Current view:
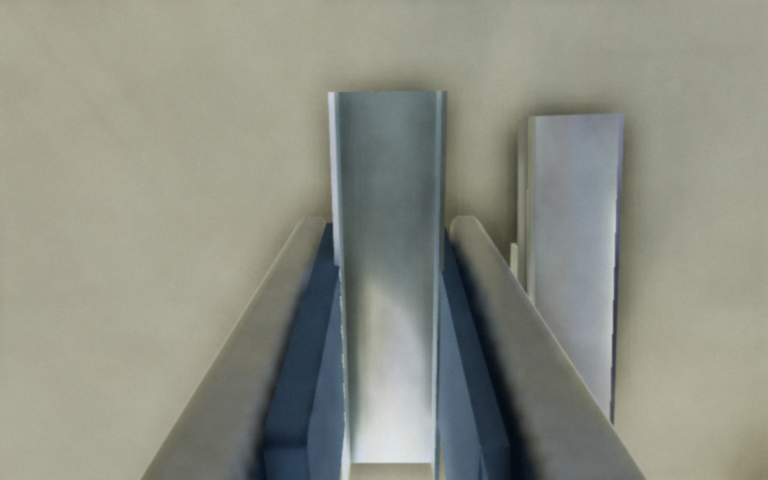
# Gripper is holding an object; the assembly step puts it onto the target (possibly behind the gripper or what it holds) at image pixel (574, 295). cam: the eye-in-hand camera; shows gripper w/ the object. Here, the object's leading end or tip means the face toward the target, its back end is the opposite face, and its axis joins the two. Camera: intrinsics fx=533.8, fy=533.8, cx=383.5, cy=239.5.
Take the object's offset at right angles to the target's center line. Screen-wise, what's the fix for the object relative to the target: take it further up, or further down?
Take it further down on the screen.

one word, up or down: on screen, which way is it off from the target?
up

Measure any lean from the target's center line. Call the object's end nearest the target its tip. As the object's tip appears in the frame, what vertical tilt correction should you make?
Tip tilted down

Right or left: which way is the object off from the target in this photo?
It's off to the left.
